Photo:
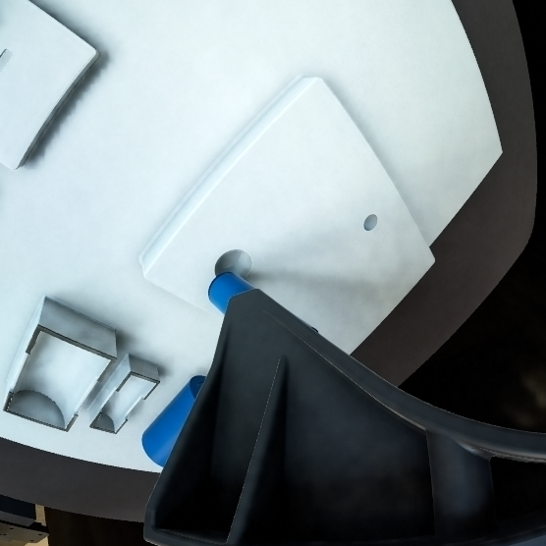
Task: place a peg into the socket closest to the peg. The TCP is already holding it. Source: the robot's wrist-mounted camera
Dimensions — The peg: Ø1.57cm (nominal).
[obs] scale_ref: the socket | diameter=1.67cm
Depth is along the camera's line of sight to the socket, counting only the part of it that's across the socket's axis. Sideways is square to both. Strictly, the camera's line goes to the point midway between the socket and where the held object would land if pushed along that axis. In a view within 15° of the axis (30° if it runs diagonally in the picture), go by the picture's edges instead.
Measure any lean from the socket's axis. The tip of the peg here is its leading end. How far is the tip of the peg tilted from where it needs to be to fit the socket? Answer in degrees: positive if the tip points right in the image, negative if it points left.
-14°

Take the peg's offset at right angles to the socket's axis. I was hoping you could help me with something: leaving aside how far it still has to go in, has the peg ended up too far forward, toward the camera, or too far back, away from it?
back

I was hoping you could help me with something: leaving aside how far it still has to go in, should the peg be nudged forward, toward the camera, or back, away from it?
forward

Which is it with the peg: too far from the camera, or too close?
Too far from the camera, 1.9 mm.

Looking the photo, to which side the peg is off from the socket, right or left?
Left

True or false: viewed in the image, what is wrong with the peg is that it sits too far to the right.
False

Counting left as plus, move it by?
-7.9 mm
